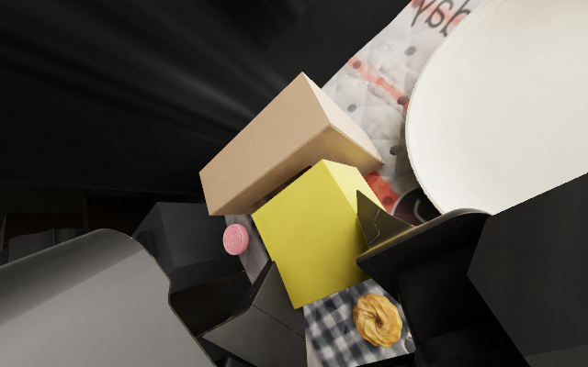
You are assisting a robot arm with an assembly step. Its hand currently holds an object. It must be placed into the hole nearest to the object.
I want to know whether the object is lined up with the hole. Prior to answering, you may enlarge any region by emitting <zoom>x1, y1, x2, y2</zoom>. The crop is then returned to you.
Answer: <zoom>170, 67, 470, 367</zoom>
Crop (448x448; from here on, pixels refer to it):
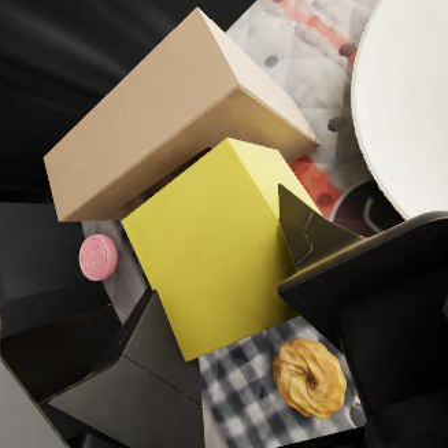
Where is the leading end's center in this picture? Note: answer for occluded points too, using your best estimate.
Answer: (205, 182)
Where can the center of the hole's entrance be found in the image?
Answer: (194, 185)
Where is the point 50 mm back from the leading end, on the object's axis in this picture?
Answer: (265, 285)
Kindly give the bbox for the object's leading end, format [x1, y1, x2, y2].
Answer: [119, 136, 277, 221]
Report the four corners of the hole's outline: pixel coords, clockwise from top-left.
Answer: (115, 210), (207, 146), (262, 164), (185, 210)
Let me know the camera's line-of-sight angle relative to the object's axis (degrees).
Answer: 75.7°
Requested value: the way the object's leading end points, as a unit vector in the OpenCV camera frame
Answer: [-0.47, -0.83, 0.30]
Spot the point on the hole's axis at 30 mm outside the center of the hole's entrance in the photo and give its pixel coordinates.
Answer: (216, 238)
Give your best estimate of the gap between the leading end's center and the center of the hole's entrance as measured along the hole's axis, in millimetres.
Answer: 7.6 mm
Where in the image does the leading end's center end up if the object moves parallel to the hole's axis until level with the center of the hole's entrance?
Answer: (199, 167)
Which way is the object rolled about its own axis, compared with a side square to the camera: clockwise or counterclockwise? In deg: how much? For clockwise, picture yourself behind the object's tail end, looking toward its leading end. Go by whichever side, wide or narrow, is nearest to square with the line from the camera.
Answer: Counterclockwise, 24.8°
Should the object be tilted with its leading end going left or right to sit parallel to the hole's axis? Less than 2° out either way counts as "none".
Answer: Right
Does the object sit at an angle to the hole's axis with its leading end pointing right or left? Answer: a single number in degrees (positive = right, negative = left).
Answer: -6.2
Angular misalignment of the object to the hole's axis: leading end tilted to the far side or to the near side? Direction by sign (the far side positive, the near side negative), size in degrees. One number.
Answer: -3.1
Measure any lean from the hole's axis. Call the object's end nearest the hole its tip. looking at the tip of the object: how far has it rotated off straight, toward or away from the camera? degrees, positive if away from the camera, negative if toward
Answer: -3.1°
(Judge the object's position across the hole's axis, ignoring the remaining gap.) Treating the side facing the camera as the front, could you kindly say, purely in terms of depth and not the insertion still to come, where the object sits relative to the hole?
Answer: In front of it
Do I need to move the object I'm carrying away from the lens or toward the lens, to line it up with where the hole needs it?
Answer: I need to move it away from the lens.
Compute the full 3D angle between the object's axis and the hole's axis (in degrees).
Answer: 6.9°
